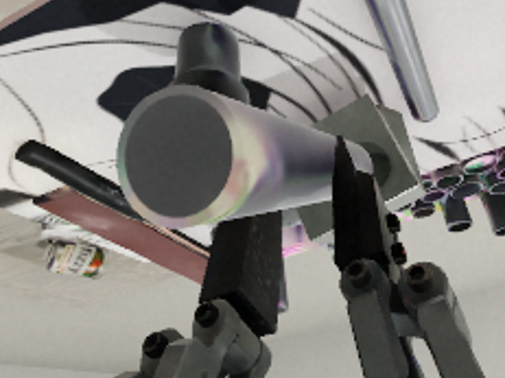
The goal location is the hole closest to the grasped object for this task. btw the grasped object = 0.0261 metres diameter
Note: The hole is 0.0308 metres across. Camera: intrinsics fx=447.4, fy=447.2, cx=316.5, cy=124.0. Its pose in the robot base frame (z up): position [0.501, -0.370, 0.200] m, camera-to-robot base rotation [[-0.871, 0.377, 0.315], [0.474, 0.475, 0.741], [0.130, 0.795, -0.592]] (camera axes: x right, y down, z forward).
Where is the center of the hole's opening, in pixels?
[364, 167]
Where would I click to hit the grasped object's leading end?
[345, 168]
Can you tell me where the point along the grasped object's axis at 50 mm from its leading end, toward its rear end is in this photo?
[317, 166]
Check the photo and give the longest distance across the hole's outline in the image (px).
52 px
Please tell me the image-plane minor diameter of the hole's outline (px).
50 px
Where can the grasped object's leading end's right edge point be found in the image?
[373, 167]
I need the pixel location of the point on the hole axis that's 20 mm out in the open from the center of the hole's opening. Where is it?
[356, 161]
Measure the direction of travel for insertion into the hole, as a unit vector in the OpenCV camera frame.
[0.32, 0.26, 0.91]
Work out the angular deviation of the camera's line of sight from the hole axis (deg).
16.0 degrees
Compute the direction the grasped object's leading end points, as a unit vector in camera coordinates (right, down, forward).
[0.27, 0.11, 0.96]
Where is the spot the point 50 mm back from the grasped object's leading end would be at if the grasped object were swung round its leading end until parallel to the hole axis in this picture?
[311, 147]
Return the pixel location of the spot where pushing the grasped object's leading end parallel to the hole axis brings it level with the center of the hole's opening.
[368, 183]
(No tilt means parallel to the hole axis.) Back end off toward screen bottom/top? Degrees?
Toward screen bottom, 8.6°
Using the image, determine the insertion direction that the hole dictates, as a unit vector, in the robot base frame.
[0.11, 0.95, -0.30]
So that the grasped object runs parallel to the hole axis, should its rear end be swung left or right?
Left
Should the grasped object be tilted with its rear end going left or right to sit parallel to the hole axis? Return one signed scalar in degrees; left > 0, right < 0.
+2.5
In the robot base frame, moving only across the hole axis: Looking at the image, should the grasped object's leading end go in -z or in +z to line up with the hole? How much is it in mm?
-z, 9.0 mm
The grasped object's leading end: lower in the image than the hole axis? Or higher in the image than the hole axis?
Lower
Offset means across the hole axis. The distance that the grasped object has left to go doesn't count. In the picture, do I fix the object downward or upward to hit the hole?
Fix it upward in the picture.
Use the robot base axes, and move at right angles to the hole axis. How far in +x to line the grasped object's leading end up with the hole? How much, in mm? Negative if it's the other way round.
-0.8
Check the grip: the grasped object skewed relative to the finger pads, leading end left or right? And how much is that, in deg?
0.0 degrees
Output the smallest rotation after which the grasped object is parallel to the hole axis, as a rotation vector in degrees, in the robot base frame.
[9, -1, 0]
